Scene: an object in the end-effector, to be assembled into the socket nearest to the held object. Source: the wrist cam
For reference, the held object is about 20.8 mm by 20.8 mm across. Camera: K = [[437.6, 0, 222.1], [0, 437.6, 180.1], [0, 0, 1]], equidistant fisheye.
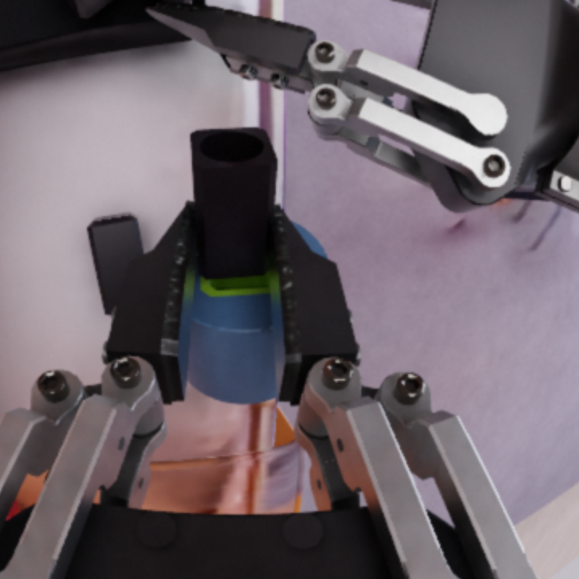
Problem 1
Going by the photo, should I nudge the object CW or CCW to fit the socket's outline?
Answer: Nudge it 3° CW.
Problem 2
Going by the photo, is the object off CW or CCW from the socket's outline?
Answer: It's off 3° CCW.
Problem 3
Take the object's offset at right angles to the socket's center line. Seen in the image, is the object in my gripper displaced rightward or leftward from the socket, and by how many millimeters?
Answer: Leftward, 3.8 mm
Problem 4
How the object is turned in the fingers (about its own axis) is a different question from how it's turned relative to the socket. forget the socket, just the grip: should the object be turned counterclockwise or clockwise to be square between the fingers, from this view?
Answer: clockwise
